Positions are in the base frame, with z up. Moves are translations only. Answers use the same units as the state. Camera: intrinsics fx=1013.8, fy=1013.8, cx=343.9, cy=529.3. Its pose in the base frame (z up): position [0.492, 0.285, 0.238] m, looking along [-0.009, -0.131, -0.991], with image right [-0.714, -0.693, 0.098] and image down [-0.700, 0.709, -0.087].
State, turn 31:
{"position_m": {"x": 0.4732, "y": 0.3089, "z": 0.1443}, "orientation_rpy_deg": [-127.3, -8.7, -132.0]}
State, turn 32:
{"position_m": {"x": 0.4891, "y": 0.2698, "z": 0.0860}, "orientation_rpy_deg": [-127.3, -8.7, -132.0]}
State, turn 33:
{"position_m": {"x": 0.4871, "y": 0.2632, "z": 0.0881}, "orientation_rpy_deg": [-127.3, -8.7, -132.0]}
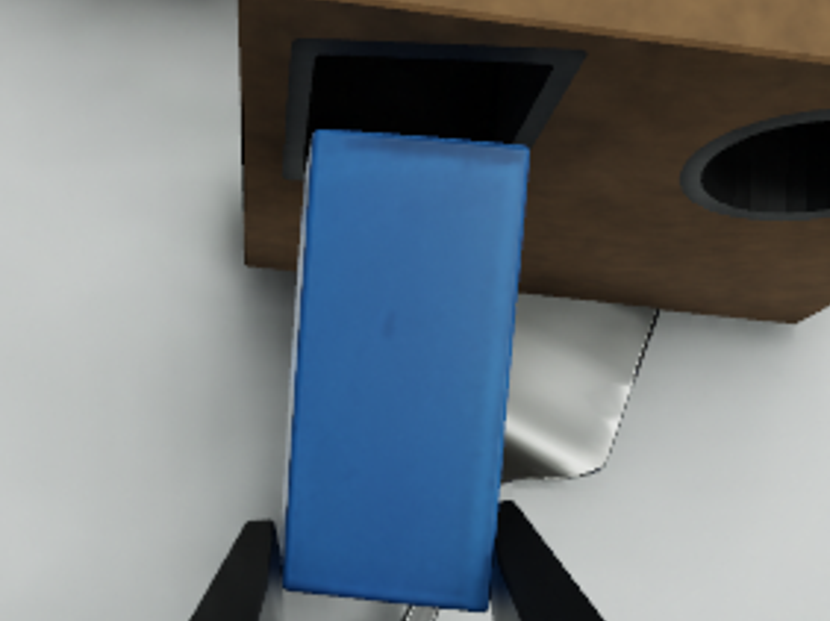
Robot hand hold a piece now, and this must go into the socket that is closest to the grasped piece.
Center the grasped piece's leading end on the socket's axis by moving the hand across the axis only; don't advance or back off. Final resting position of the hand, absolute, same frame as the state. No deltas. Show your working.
Now at {"x": 0.4871, "y": 0.2632, "z": 0.0881}
Move by {"x": -0.0003, "y": -0.0002, "z": 0.0030}
x: 0.4871 - 0.0003 = 0.4868
y: 0.2632 - 0.0002 = 0.2630
z: 0.0881 + 0.0030 = 0.0911
Answer: {"x": 0.4868, "y": 0.2630, "z": 0.0911}

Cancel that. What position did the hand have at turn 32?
{"x": 0.4891, "y": 0.2698, "z": 0.0860}
